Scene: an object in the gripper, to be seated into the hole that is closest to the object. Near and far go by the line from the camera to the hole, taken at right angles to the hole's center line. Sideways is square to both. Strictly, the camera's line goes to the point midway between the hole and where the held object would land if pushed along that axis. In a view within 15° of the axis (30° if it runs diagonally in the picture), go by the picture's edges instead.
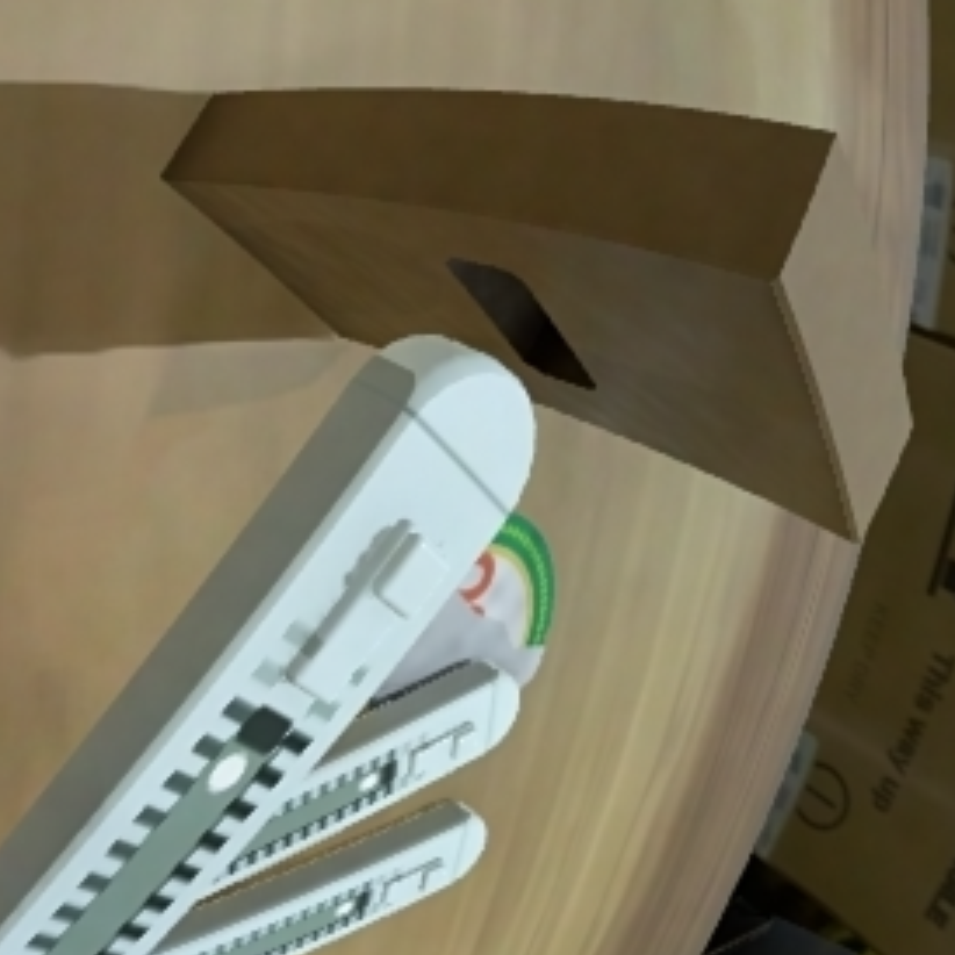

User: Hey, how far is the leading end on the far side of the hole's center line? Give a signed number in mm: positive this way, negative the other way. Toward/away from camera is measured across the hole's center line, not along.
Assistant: -21
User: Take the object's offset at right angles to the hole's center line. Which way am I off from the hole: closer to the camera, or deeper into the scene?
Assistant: Closer to the camera.
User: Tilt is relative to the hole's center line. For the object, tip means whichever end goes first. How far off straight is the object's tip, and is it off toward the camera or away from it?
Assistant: 4°, toward the camera
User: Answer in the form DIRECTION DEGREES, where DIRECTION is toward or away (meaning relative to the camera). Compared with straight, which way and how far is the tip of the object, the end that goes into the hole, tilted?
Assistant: toward 4
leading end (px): (492, 364)
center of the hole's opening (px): (523, 325)
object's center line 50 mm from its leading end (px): (210, 738)
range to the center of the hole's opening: 13.3 cm
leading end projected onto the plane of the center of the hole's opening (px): (549, 262)
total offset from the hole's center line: 21 mm
